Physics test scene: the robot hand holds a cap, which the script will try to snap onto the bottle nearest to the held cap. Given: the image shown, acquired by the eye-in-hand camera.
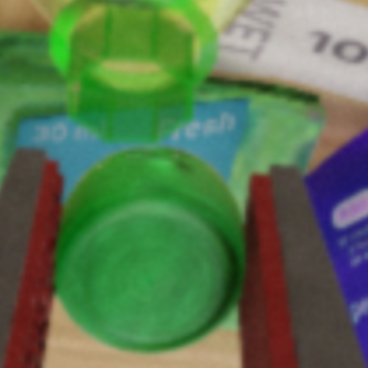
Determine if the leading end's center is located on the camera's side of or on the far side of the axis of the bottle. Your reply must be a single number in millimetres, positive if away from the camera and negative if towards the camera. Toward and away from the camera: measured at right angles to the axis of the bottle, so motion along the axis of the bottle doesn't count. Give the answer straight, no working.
0
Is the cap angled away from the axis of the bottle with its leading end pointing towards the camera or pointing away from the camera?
away
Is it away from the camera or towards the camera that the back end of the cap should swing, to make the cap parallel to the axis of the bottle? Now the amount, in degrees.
away, 20 deg
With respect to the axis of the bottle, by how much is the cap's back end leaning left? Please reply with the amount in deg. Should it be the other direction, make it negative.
0
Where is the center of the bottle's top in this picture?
[130, 101]
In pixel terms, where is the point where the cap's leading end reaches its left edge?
[65, 216]
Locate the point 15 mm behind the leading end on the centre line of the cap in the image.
[150, 273]
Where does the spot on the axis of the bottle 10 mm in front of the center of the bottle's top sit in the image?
[127, 142]
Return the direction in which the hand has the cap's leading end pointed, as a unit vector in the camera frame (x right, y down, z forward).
[-0.06, -0.34, 0.94]
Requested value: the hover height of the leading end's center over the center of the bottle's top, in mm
26 mm
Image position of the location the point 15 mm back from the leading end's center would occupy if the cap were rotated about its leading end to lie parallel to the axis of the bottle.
[147, 298]
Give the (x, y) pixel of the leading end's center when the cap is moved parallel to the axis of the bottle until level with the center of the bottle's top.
[156, 104]
